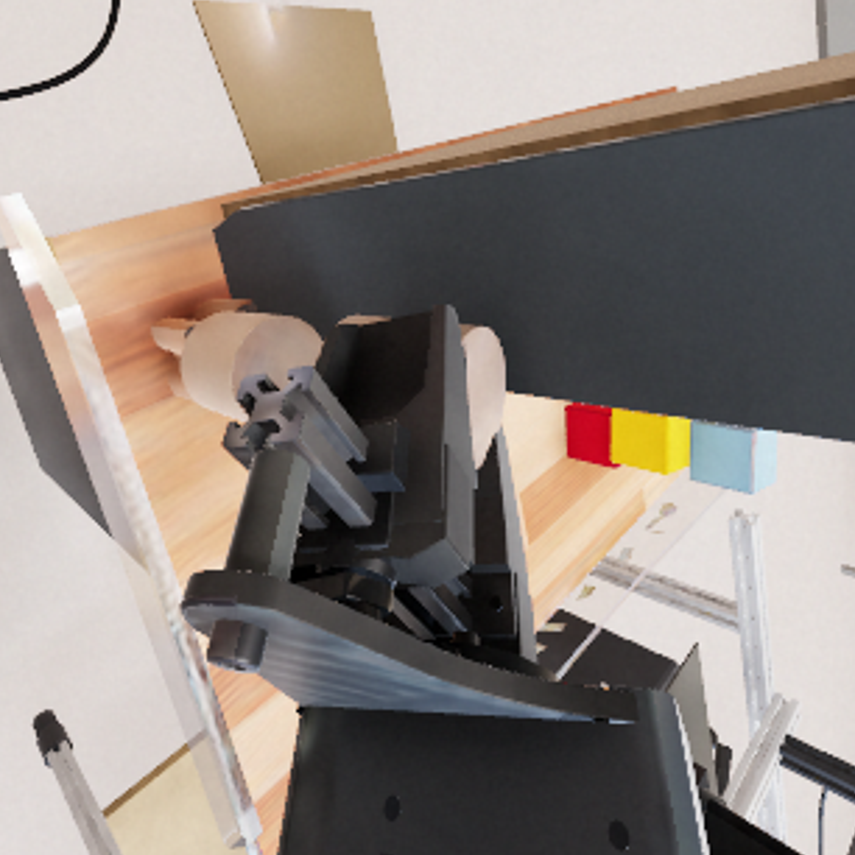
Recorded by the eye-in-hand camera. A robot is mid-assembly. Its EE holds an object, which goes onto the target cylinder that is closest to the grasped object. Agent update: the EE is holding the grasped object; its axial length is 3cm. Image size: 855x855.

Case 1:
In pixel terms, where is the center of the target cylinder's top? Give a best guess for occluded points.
[282, 373]
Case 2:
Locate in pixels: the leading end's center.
[352, 379]
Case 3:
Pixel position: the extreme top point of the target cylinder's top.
[295, 316]
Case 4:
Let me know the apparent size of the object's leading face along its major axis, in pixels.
130
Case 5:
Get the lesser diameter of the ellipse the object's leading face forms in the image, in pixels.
75
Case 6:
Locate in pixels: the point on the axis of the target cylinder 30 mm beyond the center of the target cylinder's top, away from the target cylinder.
[357, 388]
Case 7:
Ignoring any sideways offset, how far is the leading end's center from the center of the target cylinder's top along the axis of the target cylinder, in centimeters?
2.75 cm
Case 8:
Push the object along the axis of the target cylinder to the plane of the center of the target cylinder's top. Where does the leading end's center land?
[285, 366]
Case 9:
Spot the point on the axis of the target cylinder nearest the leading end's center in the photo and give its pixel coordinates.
[350, 387]
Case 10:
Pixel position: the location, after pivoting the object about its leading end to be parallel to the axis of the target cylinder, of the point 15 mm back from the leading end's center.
[399, 388]
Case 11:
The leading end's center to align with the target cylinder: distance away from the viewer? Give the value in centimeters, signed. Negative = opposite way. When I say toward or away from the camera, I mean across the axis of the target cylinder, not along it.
-0.02
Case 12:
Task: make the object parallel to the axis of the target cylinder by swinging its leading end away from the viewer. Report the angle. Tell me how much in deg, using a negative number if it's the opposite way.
15
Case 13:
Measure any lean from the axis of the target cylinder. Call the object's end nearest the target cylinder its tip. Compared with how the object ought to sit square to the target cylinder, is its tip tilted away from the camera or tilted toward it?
Toward it
